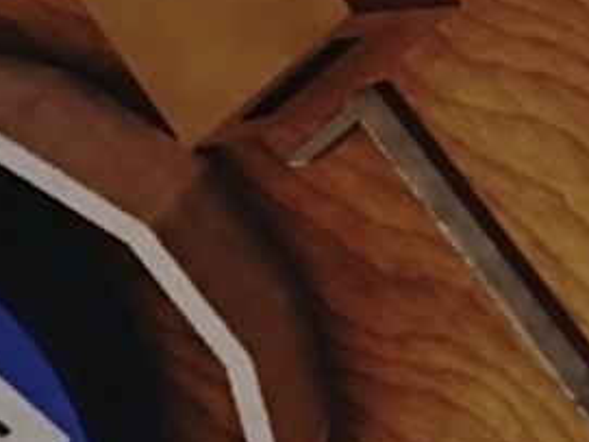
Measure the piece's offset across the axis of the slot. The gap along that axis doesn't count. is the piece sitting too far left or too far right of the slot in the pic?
too far right

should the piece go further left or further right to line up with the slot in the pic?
further left

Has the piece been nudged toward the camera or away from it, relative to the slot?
Away from it

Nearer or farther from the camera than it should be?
farther

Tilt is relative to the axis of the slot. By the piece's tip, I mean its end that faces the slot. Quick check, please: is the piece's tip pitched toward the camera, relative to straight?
Yes

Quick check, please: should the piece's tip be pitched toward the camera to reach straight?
No

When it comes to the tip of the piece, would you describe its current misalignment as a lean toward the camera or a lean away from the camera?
Toward

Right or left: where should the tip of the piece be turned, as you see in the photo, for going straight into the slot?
right
